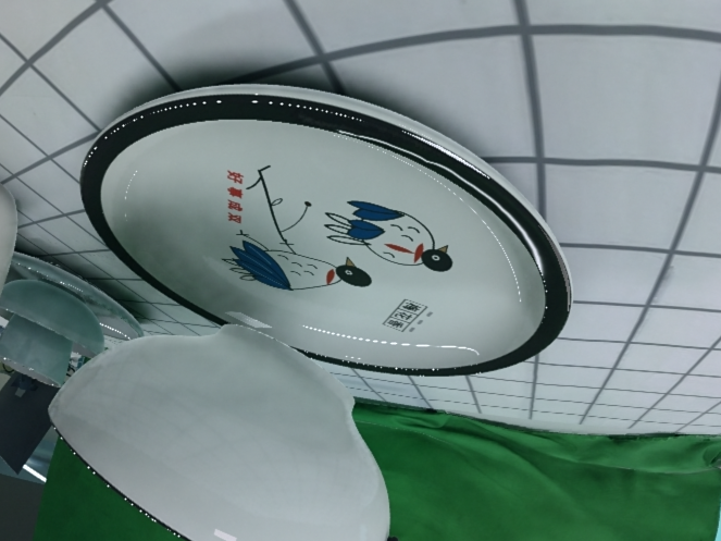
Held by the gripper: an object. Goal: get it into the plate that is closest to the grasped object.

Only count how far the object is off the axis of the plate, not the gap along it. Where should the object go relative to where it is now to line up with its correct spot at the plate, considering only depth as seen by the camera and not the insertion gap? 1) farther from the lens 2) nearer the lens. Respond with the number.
1
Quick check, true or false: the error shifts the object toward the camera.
True
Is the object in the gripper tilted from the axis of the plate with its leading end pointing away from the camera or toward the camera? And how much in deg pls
away, 1.1 deg
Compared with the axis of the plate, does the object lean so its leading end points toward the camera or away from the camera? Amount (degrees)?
away, 1.1 deg
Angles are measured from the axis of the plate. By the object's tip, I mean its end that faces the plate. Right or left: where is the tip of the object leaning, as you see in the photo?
right
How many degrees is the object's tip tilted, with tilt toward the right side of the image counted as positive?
13.1°
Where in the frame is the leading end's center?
(287, 367)
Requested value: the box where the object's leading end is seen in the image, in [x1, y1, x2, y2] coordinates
[222, 322, 355, 405]
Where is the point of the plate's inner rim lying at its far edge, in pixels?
(291, 351)
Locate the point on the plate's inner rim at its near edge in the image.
(358, 135)
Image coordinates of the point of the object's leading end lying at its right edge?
(353, 404)
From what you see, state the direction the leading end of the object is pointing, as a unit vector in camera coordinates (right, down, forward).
[0.48, -0.80, 0.35]
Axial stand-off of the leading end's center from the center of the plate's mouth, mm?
32.0 mm
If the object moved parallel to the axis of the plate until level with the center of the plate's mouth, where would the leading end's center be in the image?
(313, 282)
